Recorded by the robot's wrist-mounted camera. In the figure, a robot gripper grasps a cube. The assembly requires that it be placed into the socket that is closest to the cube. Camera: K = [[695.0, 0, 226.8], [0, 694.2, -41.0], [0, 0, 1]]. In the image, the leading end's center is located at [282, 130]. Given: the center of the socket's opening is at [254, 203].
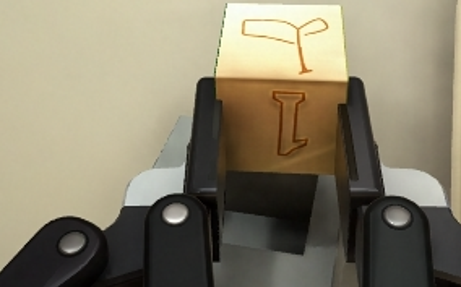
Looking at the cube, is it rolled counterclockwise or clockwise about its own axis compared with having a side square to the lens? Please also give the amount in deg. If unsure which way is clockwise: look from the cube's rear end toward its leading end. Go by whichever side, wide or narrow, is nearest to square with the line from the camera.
clockwise, 2°
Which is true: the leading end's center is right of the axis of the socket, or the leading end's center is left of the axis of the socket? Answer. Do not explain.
right
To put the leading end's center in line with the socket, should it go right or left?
left
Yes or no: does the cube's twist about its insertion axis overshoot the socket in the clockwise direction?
No
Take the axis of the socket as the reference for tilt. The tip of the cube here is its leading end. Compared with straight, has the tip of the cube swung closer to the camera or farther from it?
farther
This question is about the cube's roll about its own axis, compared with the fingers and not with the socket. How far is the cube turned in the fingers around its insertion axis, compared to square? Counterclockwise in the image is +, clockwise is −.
-3°
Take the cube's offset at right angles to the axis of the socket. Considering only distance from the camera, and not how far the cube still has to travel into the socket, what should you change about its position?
Move it closer to the camera
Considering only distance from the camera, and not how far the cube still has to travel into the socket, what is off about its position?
It is too far from the camera
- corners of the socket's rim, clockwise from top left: [213, 160], [318, 174], [303, 255], [182, 236]
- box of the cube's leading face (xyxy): [219, 90, 342, 176]
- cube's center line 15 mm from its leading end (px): [282, 85]
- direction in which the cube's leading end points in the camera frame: [0.04, 0.87, 0.50]
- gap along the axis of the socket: 21.3 mm
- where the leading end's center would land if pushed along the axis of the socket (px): [282, 196]
